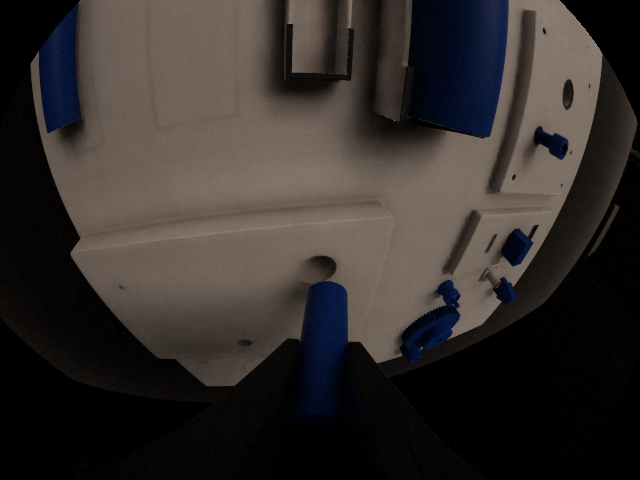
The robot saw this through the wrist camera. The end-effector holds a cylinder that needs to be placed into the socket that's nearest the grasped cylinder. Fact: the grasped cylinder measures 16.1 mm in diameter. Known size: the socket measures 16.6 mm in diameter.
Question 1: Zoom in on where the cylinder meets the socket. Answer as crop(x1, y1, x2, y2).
crop(240, 220, 500, 480)
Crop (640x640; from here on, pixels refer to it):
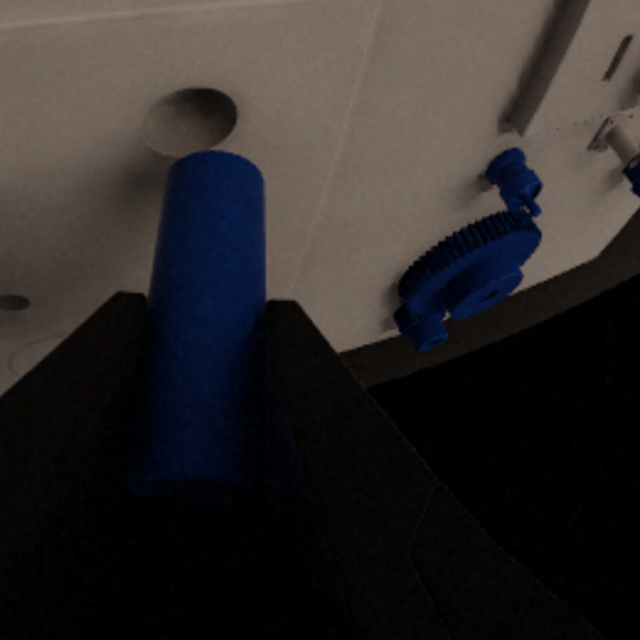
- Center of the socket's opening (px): (190, 124)
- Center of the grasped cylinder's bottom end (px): (214, 183)
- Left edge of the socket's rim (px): (143, 137)
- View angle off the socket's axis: 48°
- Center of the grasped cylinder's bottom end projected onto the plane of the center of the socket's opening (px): (199, 130)
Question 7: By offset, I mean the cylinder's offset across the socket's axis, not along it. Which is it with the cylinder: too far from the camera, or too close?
Too far from the camera, 2.2 mm.
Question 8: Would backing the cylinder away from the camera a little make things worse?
Yes
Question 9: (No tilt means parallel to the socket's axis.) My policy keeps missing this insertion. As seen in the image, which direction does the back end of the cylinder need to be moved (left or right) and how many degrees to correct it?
Right, 15 degrees
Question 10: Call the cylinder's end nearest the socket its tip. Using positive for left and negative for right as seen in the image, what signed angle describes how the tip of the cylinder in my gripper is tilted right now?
-15°
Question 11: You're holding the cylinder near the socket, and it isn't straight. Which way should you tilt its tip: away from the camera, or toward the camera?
toward
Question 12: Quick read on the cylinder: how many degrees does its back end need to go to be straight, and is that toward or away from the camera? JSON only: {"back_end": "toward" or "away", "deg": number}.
{"back_end": "away", "deg": 8}
